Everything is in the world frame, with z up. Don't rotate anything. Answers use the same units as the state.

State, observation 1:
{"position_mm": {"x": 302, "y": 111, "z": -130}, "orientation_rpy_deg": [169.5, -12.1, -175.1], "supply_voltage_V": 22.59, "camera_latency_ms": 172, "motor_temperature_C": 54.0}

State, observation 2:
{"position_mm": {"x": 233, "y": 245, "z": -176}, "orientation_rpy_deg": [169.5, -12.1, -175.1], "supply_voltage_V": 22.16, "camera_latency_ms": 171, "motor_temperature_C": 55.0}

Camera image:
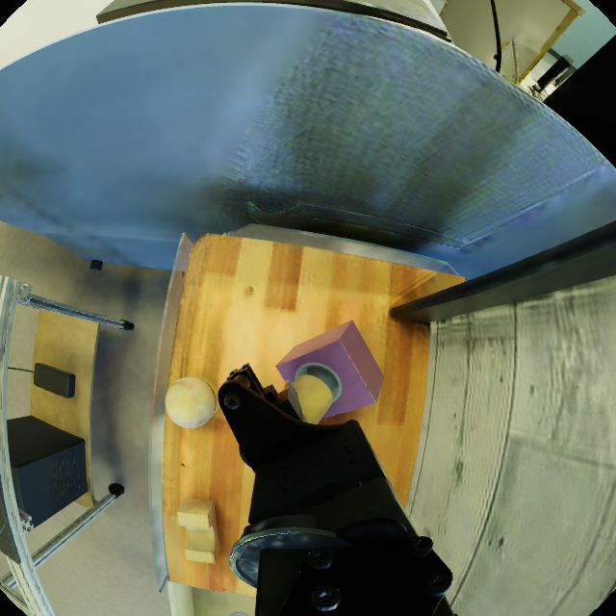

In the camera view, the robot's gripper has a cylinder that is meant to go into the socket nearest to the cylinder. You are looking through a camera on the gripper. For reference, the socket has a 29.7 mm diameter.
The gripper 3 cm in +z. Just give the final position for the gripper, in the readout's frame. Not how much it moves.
{"x": 233, "y": 245, "z": -146}
